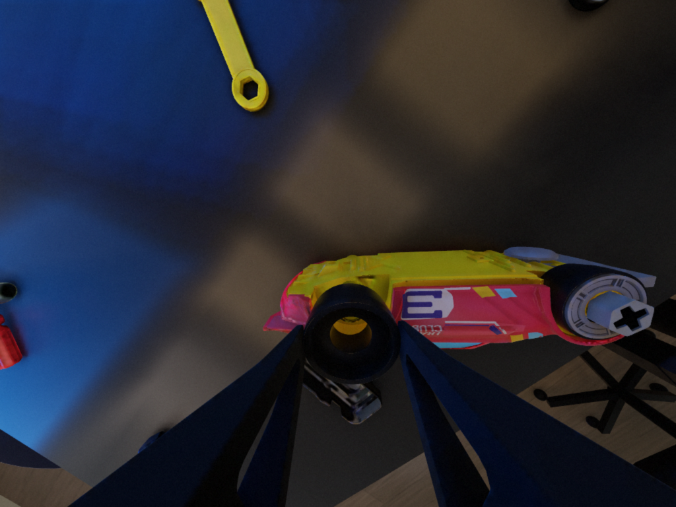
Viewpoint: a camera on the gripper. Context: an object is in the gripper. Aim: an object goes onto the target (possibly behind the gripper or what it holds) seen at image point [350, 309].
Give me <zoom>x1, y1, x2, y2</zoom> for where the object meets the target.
<zoom>280, 260, 400, 380</zoom>
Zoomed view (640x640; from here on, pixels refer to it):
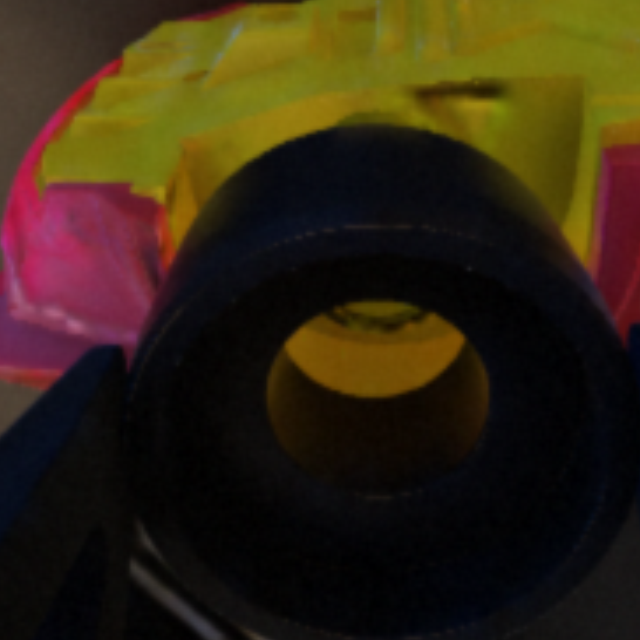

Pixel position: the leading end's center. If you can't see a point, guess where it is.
(372, 310)

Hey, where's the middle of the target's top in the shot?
(376, 260)

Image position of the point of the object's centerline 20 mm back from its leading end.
(379, 434)

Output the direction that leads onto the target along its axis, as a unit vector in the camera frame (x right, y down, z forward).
[0.08, -0.22, 0.97]

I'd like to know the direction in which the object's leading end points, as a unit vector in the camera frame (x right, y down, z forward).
[0.02, -0.26, 0.97]

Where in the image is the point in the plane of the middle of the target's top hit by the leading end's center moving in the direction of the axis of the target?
(374, 261)

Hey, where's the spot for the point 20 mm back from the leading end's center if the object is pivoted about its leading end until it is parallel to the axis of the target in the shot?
(366, 427)

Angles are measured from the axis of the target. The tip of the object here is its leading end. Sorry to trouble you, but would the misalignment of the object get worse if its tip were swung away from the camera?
No

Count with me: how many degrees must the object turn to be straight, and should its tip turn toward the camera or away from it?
2 degrees, away from the camera.

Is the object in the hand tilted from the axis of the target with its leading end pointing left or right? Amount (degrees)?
left, 3°
